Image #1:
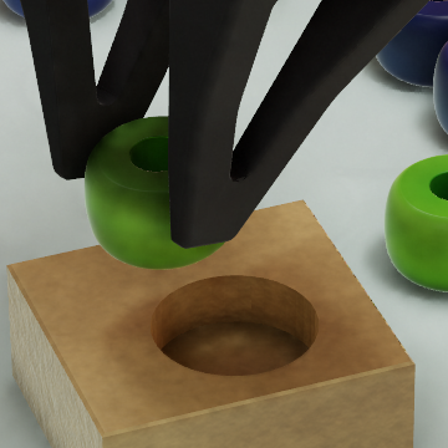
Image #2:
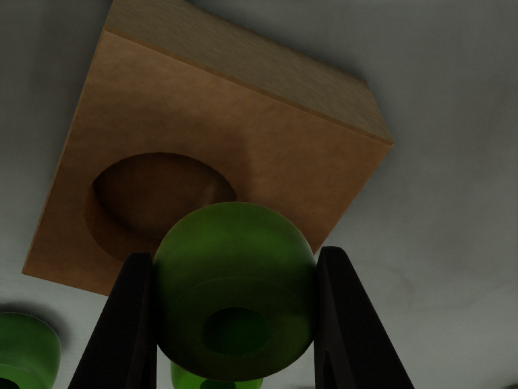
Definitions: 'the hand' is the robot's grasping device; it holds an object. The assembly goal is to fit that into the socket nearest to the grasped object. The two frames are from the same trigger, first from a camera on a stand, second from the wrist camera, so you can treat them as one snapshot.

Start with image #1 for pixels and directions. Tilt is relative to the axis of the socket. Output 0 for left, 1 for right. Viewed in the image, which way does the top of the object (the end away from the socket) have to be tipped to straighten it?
1

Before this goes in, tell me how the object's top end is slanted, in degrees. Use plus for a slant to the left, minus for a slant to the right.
+2°

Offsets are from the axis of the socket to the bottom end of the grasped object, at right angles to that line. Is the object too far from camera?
Yes

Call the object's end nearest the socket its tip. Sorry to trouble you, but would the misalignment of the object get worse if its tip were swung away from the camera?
Yes

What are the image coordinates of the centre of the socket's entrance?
[234, 324]

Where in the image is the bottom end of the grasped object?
[164, 231]

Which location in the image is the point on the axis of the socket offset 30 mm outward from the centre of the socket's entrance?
[233, 194]

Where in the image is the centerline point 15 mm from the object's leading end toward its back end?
[159, 168]

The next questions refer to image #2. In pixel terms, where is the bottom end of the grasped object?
[234, 256]

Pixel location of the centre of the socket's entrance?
[163, 217]

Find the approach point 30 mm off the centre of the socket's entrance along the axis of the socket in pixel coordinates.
[151, 332]

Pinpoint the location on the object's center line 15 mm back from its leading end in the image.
[235, 316]

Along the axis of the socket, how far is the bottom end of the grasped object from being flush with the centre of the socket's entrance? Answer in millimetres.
17 mm

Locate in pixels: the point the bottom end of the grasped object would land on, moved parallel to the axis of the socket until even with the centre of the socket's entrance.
[231, 198]

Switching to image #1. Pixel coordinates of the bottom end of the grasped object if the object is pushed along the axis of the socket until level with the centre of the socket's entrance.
[166, 303]

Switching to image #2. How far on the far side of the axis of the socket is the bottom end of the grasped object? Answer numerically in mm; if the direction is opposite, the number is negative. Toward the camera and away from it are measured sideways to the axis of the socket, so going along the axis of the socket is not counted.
-5

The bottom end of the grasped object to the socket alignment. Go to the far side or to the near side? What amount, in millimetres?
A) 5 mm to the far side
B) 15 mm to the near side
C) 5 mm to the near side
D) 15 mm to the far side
A
